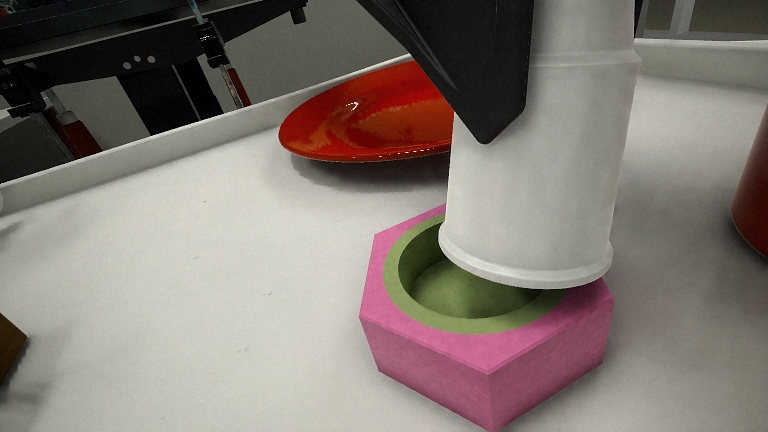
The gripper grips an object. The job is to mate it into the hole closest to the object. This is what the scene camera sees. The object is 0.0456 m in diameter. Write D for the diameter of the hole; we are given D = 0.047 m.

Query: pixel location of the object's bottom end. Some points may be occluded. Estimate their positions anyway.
[519, 243]

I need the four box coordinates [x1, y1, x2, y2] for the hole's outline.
[398, 216, 552, 318]

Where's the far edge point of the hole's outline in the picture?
[471, 216]

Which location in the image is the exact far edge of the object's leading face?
[511, 212]

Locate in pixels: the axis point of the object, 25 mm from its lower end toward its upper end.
[529, 157]

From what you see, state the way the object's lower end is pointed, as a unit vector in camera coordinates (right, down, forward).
[0.04, 0.91, 0.40]

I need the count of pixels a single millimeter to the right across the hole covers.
3.2

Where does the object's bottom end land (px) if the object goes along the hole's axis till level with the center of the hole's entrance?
[519, 265]

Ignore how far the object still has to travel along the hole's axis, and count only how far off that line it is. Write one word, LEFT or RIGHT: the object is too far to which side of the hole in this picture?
RIGHT

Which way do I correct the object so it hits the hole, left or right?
left

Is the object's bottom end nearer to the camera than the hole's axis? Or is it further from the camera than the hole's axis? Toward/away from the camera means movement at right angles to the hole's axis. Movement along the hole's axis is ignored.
Nearer

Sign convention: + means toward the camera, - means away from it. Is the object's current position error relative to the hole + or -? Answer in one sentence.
The error is +.

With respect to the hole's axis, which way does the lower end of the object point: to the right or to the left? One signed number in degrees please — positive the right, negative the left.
-7

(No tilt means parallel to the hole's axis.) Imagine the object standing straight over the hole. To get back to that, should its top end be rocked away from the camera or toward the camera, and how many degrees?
Toward the camera, 12 degrees.

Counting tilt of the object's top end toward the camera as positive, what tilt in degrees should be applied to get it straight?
12°

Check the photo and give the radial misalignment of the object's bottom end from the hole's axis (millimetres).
14.5 mm
